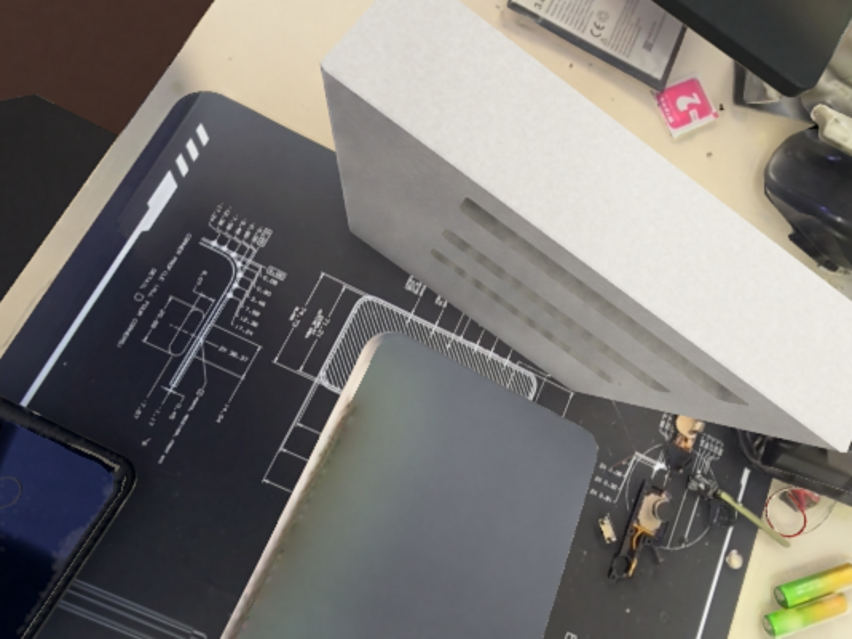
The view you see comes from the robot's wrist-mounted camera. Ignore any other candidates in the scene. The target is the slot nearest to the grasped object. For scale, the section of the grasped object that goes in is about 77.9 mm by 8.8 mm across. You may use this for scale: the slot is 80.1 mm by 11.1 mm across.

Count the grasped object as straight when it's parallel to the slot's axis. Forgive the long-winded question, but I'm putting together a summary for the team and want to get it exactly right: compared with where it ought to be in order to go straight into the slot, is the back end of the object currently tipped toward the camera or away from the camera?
Toward
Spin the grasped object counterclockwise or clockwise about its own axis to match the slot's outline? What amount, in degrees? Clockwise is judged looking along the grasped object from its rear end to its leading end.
counterclockwise, 15.4°
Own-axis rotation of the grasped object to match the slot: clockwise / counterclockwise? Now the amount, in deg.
counterclockwise, 15.4°
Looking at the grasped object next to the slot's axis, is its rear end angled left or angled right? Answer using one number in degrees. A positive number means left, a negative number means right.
-11.2
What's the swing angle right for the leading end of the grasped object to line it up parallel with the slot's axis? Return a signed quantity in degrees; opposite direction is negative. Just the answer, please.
11.2
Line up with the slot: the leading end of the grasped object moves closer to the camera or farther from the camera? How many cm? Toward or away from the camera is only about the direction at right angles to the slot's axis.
closer, 0.17 cm
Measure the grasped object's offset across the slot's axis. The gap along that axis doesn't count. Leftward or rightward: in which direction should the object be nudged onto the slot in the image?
Rightward
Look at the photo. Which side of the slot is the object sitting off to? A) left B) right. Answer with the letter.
A
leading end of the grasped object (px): (498,384)
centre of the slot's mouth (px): (555,313)
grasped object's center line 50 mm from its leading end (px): (423,574)
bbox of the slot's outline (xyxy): [440, 227, 674, 393]
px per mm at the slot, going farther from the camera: 0.8
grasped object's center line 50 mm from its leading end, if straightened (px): (391,550)
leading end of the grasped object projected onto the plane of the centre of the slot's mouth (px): (546,309)
